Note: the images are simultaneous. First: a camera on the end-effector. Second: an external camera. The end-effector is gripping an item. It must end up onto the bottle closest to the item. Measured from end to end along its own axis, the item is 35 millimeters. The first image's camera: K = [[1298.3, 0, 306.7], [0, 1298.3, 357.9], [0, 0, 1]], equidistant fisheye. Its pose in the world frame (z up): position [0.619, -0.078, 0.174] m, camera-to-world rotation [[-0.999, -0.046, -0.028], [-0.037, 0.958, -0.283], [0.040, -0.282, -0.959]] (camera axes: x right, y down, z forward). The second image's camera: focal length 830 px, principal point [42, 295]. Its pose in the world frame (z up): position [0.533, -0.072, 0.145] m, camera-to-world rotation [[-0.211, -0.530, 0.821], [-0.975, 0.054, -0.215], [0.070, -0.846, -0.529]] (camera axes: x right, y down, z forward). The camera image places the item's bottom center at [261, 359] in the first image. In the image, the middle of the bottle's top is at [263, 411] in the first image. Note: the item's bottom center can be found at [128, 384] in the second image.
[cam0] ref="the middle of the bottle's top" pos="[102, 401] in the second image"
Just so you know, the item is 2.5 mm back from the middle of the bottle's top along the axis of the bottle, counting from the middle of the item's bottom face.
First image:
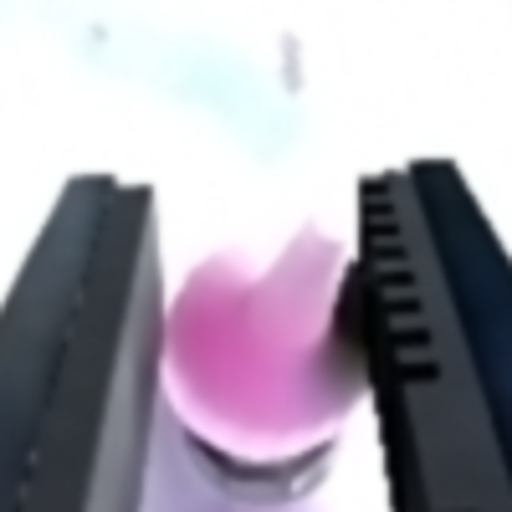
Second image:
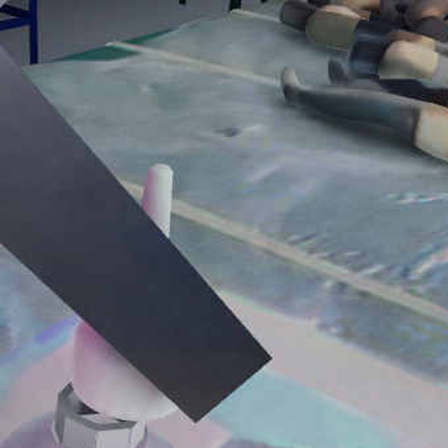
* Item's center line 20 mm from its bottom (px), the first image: [292, 291]
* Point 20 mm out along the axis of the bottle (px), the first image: [265, 339]
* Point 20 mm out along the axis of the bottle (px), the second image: [119, 280]
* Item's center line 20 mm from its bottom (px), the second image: [145, 269]
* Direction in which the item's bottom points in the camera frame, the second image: [-0.04, 0.79, 0.62]
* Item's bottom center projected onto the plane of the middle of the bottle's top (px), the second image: [126, 398]
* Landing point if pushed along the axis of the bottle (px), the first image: [261, 368]
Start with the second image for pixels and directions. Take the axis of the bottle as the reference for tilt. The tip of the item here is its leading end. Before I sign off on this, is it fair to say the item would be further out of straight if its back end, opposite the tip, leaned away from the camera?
No
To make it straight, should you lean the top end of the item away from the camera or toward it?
away
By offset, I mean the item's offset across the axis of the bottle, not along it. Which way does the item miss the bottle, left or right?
right
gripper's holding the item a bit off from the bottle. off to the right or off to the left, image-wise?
to the right
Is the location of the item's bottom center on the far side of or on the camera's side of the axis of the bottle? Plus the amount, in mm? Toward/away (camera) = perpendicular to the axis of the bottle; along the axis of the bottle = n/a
1.6 mm to the far side
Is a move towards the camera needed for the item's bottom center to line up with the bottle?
Yes
